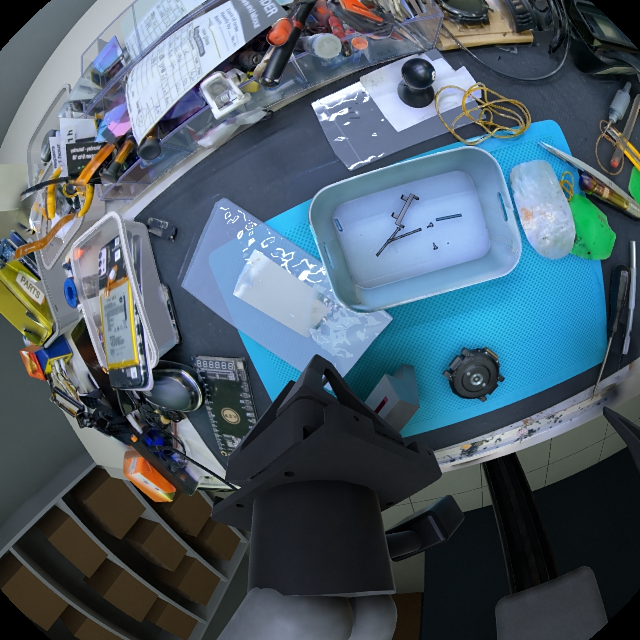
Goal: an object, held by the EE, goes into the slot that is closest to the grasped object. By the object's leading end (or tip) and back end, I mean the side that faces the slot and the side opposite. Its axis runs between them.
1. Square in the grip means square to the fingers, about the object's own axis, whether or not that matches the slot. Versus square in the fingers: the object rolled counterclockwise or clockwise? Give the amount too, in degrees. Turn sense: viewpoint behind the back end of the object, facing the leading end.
counterclockwise, 5 degrees
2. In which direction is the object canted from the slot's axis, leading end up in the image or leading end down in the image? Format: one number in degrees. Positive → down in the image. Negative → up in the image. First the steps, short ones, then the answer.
Leading end at (328, 389)
10 mm back along its center line: (317, 382)
If it were straight, that would be at (316, 384)
The difference has a component of 2.6 px up in the image
At about 1.42 px/mm, that's 2.6 / 1.42 = 1.8 mm
Its back end leans asin(1.8 / 10) = 10° that way, so its leading end points down in the image
Answer: 10
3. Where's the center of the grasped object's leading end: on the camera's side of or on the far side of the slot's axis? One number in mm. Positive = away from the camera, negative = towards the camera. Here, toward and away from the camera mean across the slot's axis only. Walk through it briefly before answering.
Leading end at (328, 389), slot at (373, 415)
Gap along the axis ≈ 33.3 mm
Pushed straight in, it lands at (367, 403)
Its miss has a component of 10.3 px away from the camera
Scale that way ≈ 0.7 px/mm
Offset = 10.3 / 0.7 = 14.7 mm
Answer: 14.7
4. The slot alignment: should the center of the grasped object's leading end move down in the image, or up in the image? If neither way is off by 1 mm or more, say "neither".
down
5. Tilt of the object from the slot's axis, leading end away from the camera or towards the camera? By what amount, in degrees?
0 degrees
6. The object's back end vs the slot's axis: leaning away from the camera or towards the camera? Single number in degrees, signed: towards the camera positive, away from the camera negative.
0
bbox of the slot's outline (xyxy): [362, 399, 385, 430]
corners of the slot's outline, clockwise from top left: (383, 399), (385, 403), (364, 430), (362, 426)
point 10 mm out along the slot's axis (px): (362, 411)
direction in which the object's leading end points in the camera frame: [0.79, 0.57, 0.20]
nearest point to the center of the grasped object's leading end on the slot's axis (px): (333, 400)
